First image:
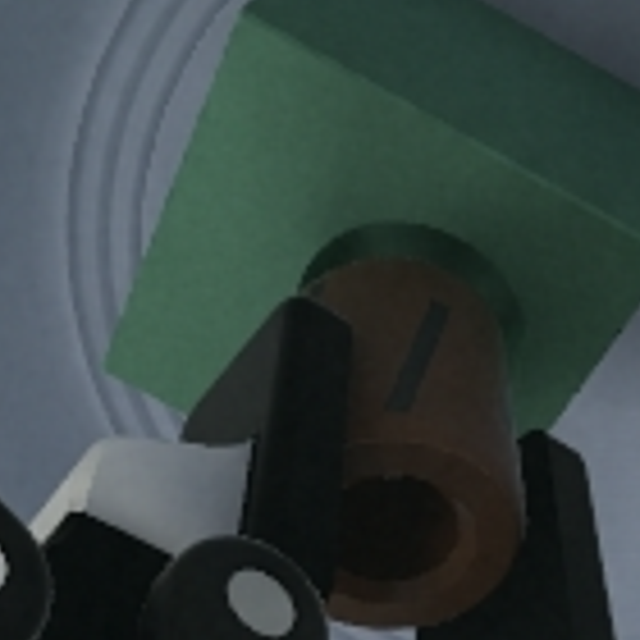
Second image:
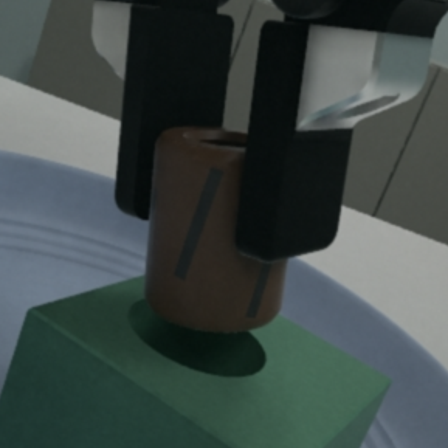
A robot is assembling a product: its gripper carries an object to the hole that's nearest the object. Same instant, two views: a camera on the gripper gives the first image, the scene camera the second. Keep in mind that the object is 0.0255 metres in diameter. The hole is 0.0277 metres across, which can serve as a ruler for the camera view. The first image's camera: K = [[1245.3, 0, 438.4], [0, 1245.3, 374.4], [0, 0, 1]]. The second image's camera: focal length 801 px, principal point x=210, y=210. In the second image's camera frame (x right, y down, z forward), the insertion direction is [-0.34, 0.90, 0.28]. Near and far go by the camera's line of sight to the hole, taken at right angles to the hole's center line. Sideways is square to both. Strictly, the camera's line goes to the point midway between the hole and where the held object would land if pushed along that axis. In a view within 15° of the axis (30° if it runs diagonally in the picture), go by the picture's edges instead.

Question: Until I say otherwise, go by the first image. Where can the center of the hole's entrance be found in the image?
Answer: x=408, y=327

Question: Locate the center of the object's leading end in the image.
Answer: x=390, y=347

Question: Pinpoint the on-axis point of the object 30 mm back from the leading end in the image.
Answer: x=389, y=530

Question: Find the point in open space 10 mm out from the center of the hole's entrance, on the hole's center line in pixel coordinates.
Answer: x=387, y=374

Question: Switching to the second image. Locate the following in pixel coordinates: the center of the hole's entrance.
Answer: x=197, y=334

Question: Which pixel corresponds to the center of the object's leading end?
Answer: x=211, y=306

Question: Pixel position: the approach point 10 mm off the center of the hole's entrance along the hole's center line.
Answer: x=215, y=288

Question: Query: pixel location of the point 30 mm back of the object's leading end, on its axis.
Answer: x=228, y=147

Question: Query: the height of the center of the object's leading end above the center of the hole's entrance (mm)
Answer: 7 mm

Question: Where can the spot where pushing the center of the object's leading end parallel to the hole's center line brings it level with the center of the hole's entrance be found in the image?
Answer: x=199, y=338

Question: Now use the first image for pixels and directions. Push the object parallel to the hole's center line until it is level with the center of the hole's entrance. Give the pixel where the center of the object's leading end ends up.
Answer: x=405, y=316

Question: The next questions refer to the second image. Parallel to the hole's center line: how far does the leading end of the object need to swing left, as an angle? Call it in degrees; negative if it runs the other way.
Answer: +14

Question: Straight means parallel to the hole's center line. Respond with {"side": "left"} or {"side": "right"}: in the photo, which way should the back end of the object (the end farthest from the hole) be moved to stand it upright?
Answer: {"side": "right"}

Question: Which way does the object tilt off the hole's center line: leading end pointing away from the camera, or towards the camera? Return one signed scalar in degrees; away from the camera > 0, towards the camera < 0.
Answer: -1

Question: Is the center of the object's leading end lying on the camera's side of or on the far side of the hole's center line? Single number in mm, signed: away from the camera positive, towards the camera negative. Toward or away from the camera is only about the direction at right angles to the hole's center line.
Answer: -1

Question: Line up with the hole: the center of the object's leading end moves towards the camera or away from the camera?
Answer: Away

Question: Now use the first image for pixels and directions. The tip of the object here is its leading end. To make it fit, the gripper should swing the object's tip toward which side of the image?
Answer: Right

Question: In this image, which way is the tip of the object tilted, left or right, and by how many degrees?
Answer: Left, 14 degrees
